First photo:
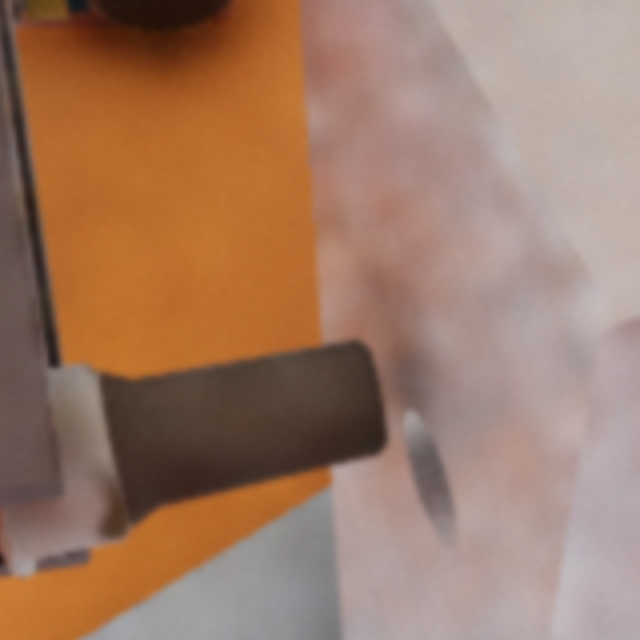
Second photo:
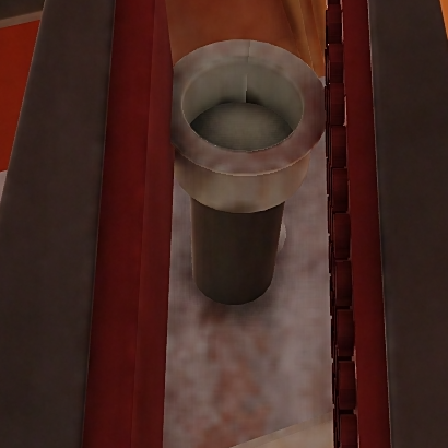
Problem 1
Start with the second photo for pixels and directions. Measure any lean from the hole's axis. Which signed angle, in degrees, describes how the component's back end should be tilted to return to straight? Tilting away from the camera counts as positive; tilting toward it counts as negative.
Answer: +7°
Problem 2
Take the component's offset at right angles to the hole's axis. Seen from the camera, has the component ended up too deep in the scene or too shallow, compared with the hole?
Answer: Too shallow
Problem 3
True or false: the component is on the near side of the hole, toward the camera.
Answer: True
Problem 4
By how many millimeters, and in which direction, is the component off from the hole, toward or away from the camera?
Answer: 6.8 mm toward the camera
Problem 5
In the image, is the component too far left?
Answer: Yes
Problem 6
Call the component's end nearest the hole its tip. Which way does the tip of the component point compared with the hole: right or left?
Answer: Left
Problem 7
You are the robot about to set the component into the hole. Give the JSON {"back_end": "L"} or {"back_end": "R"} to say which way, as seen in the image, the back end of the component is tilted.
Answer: {"back_end": "R"}
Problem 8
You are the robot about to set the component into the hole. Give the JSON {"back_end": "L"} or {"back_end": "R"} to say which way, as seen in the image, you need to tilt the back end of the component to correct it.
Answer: {"back_end": "L"}
